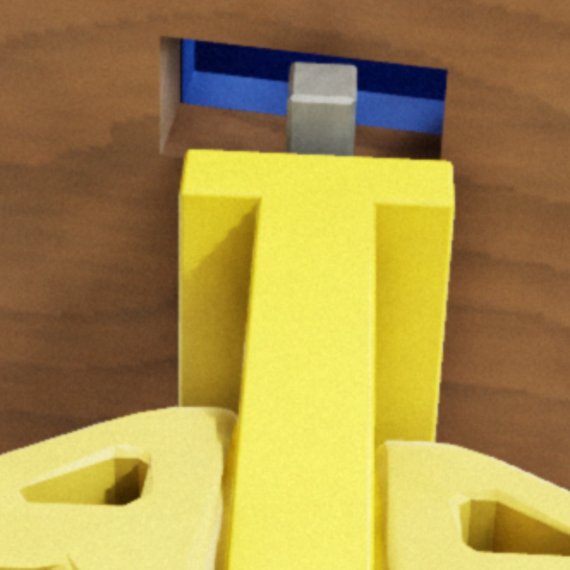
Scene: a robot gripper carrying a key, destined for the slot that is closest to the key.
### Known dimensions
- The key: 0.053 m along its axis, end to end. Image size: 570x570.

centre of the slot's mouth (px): (300, 112)
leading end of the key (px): (319, 169)
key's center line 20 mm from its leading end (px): (308, 394)
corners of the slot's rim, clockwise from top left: (161, 37), (446, 70), (436, 187), (161, 152)
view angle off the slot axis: 36 degrees
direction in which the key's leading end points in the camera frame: [0.03, -0.49, 0.87]
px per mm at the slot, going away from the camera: 12.9
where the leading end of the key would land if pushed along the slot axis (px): (327, 136)
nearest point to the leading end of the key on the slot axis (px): (291, 145)
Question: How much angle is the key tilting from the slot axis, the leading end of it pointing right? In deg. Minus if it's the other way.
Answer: -7
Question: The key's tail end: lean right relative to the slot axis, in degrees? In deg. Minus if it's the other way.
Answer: 7
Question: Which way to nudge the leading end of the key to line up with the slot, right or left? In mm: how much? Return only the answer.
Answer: 2 mm left
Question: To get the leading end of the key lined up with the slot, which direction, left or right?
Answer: left
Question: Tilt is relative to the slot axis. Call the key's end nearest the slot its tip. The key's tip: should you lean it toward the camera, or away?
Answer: toward
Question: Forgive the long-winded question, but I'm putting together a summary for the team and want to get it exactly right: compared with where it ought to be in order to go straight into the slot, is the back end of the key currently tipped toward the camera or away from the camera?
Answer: Toward
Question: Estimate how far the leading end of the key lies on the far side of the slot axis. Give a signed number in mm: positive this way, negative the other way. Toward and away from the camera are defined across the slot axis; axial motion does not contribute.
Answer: 1
